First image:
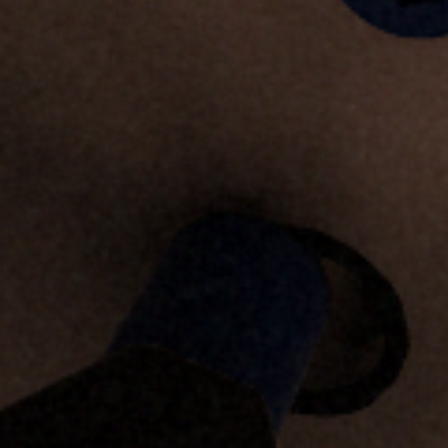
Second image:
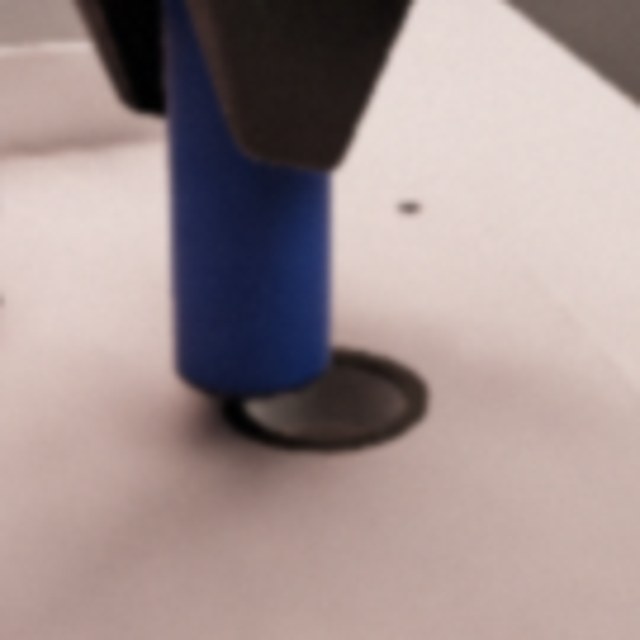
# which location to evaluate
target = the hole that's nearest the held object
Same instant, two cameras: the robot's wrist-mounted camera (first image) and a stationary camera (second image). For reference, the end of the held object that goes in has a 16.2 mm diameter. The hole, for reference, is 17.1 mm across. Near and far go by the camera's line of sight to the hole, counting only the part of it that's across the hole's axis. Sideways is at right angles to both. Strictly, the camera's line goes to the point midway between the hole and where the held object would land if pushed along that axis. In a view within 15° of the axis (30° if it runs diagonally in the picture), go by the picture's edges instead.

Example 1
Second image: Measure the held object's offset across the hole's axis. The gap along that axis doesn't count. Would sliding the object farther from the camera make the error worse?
No

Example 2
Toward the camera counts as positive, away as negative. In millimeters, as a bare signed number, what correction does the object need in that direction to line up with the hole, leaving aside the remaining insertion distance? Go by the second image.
-2.0

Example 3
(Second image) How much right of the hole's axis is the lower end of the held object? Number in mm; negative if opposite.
-7.5

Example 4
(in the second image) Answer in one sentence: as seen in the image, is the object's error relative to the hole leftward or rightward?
Its error is leftward.
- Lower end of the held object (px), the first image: (247, 285)
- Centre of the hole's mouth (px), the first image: (297, 323)
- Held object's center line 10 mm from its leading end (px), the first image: (214, 347)
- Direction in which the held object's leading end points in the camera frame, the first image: [0.27, -0.51, 0.82]
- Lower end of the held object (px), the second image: (252, 365)
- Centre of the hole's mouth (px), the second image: (325, 396)
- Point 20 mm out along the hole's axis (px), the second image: (325, 221)
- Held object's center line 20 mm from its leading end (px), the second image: (249, 183)
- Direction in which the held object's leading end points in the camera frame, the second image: [0.00, 0.96, 0.29]
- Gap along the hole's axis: 4.9 mm
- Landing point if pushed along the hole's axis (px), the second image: (252, 407)
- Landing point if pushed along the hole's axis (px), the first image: (262, 257)
